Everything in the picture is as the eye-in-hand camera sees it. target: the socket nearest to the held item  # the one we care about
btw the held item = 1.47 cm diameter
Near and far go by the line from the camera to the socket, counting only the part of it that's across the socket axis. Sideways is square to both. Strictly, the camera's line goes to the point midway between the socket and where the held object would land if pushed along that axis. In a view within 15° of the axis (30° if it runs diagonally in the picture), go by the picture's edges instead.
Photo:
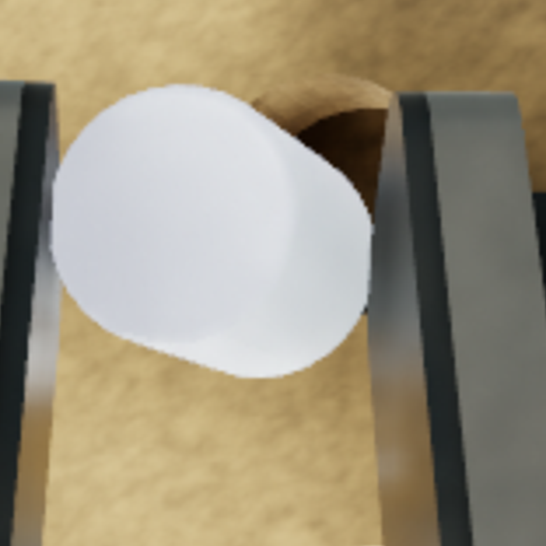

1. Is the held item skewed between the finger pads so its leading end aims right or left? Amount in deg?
19° right
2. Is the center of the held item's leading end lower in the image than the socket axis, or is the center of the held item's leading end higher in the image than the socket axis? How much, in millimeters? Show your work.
Leading end at [264, 261], socket at [322, 197]
Gap along the axis ≈ 6.9 mm
Pushed straight in, it lands at [294, 275]
Its miss has a component of 82.0 px down in the image
Scale that way ≈ 15.27 px/mm
Offset = 82.0 / 15.27 = 5.4 mm
Answer: 5.4 mm lower
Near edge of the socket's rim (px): [429, 255]
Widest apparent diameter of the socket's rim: 252 px
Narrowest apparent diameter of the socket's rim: 238 px
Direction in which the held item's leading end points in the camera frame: [0.24, 0.13, 0.96]
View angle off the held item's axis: 18°
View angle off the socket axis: 18°
